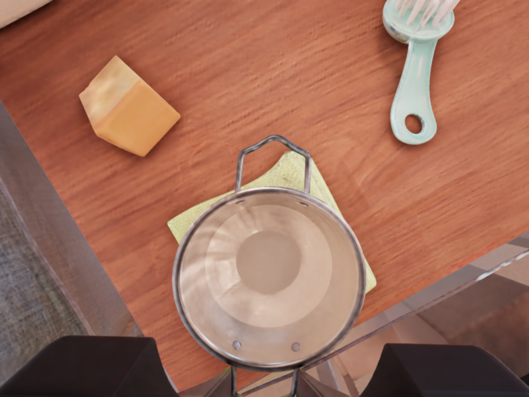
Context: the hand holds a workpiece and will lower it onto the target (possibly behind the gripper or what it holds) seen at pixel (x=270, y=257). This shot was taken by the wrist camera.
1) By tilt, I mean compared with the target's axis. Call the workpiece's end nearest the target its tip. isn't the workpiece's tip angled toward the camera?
yes
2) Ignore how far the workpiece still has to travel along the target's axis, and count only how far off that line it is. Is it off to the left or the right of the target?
left
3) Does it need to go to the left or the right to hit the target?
right
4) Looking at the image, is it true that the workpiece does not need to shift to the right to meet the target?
No
